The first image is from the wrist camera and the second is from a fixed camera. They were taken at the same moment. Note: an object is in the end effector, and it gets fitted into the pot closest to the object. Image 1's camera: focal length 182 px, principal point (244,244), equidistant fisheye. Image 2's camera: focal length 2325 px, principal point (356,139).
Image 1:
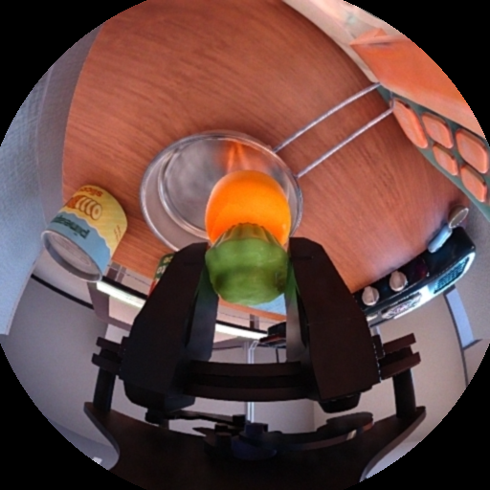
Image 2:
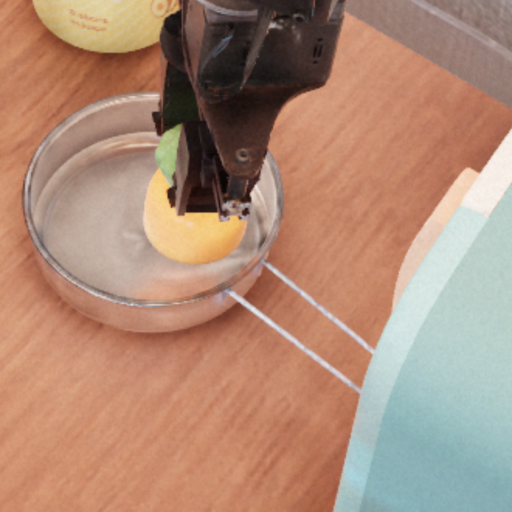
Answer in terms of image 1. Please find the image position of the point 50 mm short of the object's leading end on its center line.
(246,293)

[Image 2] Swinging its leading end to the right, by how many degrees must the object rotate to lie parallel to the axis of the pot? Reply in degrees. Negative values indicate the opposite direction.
+1.9

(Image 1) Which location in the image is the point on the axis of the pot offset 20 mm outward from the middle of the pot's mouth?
(213,242)

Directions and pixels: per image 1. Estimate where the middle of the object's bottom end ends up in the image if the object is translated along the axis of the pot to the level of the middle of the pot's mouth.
(248,197)

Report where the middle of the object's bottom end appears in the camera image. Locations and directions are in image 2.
(194,223)

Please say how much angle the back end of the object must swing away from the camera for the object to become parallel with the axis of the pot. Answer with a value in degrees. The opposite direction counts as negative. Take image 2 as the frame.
-1.1

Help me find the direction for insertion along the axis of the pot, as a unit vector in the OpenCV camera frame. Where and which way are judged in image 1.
[0.01, -0.75, 0.66]

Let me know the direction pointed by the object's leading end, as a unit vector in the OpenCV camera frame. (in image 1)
[0.02, -0.72, 0.69]

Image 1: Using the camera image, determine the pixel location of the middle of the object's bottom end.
(248,203)

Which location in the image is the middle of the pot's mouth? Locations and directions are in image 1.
(217,217)

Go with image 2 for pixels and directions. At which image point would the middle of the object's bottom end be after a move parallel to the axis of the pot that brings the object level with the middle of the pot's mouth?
(193,232)

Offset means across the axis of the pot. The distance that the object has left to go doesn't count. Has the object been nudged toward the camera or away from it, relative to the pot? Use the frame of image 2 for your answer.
Toward it

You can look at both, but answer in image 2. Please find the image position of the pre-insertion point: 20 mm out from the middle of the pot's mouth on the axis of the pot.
(155,163)

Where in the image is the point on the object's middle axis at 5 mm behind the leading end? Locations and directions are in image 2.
(195,215)

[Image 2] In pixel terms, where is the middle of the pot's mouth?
(154,194)
